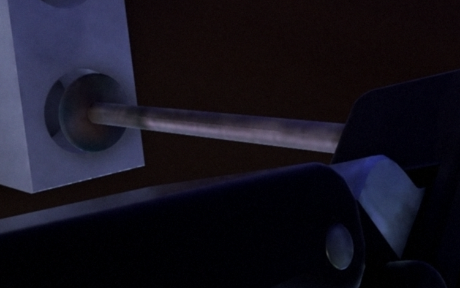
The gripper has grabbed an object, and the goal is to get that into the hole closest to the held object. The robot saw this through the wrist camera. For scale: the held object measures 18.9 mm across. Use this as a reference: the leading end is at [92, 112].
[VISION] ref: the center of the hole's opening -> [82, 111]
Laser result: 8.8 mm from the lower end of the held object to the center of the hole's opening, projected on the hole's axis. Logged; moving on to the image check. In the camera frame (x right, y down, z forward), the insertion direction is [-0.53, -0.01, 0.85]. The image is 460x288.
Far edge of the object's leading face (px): [125, 116]
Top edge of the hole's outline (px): [87, 69]
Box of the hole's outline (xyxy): [43, 68, 119, 153]
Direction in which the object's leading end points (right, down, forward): [-0.55, -0.01, 0.84]
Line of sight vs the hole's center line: 28°
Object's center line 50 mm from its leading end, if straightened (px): [216, 126]

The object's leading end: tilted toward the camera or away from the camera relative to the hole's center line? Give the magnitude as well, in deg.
Toward, 1°

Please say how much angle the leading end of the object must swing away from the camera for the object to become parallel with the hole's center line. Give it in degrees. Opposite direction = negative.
1

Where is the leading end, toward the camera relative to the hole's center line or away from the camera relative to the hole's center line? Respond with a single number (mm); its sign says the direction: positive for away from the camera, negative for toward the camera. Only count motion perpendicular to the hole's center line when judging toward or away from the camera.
-2.0

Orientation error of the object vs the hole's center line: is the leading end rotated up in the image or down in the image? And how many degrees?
0°
